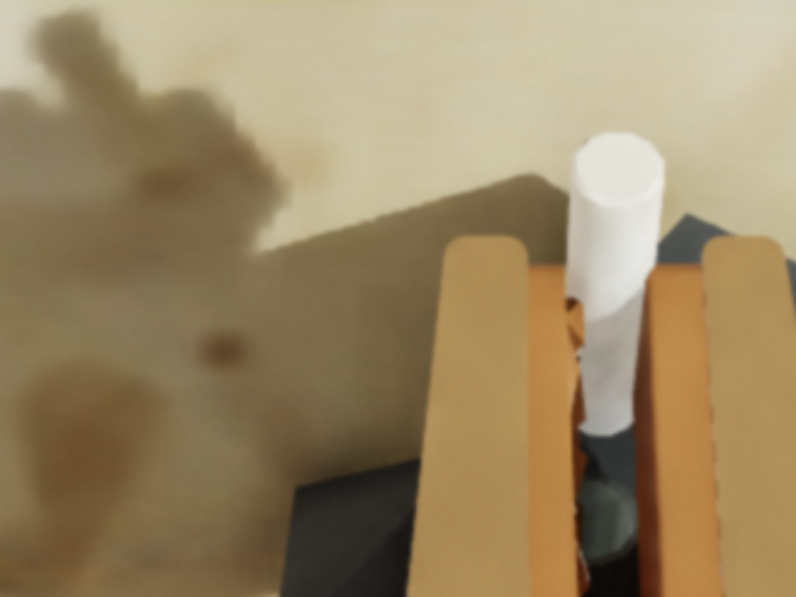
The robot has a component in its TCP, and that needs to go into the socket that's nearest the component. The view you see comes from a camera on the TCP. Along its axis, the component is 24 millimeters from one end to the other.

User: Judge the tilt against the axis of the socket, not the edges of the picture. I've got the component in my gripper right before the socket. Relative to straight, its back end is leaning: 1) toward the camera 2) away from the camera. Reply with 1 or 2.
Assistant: 1
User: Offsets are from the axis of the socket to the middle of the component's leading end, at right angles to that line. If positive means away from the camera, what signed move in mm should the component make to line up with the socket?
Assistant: -2.8 mm
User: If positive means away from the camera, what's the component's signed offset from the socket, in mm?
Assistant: +2.8 mm
